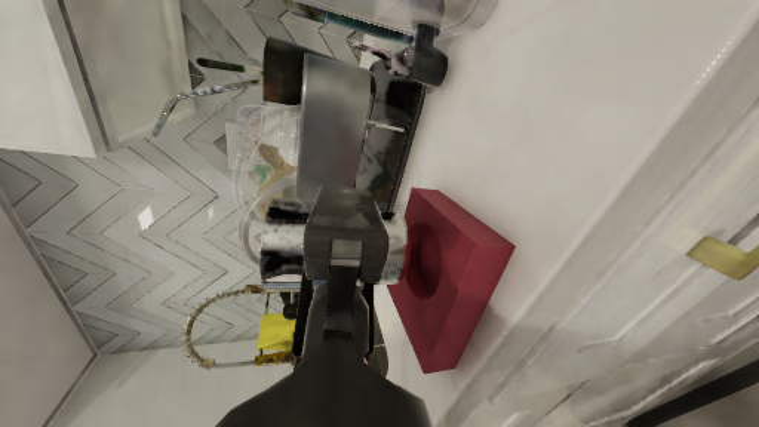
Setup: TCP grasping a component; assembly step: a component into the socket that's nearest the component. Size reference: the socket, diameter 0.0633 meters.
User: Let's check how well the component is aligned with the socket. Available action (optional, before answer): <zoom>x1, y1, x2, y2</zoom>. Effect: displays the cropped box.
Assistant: <zoom>230, 140, 470, 380</zoom>
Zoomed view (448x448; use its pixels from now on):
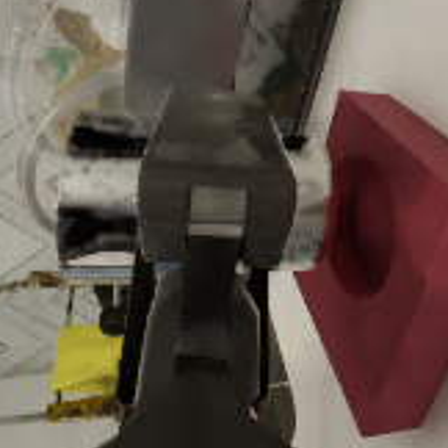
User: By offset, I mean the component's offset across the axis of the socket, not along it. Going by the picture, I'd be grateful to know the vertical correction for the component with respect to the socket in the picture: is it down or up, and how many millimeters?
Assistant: Down, 9.0 mm
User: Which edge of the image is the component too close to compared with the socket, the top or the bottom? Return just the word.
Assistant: top
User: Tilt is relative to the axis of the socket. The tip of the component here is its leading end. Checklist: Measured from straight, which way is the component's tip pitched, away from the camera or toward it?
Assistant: The tip is pitched 7° toward the camera.
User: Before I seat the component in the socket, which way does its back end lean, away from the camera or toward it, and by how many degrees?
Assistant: Away from the camera, by 7 degrees.
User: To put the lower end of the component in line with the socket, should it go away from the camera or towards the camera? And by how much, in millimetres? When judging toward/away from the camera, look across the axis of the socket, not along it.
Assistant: Unclear from this view: probably between 5.0 mm towards and 6.0 mm away. I'd look again from closer, or from another side.
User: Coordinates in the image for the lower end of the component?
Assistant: (319, 202)
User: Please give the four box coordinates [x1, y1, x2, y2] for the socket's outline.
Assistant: [323, 152, 395, 300]
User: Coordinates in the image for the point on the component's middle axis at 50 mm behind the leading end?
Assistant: (203, 198)
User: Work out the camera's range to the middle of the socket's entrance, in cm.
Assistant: 20.3 cm
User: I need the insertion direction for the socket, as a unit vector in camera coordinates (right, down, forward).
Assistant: [0.94, 0.06, 0.33]
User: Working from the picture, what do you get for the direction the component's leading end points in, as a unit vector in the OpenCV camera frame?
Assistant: [0.98, 0.06, 0.20]
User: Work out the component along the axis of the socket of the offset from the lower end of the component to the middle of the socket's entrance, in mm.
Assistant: 15.6 mm
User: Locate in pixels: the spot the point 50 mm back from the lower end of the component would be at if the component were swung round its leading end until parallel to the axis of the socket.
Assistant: (205, 201)
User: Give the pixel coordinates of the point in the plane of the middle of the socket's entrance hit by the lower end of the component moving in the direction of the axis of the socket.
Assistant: (350, 203)
